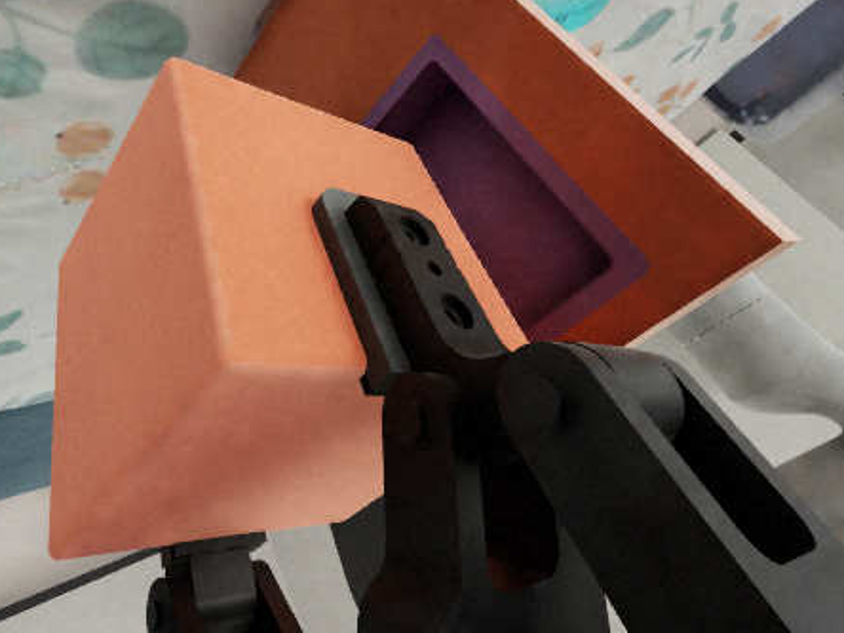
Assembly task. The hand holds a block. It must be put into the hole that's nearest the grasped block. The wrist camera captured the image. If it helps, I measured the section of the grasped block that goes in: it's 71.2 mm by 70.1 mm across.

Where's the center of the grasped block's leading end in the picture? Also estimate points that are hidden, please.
[380, 324]
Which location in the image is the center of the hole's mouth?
[419, 238]
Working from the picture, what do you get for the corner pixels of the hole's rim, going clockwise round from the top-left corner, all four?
[433, 57], [616, 263], [405, 420], [295, 222]
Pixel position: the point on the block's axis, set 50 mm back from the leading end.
[210, 305]
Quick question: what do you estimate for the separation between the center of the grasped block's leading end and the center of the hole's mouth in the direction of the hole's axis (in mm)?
18 mm
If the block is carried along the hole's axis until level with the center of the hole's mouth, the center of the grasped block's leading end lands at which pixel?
[419, 317]
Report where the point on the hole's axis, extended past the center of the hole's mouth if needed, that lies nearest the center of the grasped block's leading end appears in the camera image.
[381, 238]
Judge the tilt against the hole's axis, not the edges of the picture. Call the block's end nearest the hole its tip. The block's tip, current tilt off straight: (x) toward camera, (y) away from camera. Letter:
x
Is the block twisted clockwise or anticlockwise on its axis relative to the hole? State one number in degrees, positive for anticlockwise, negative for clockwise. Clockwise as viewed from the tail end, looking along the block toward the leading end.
0
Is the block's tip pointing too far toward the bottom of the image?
Yes
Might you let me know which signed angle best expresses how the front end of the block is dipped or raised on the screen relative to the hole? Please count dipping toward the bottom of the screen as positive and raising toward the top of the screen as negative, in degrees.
+11°
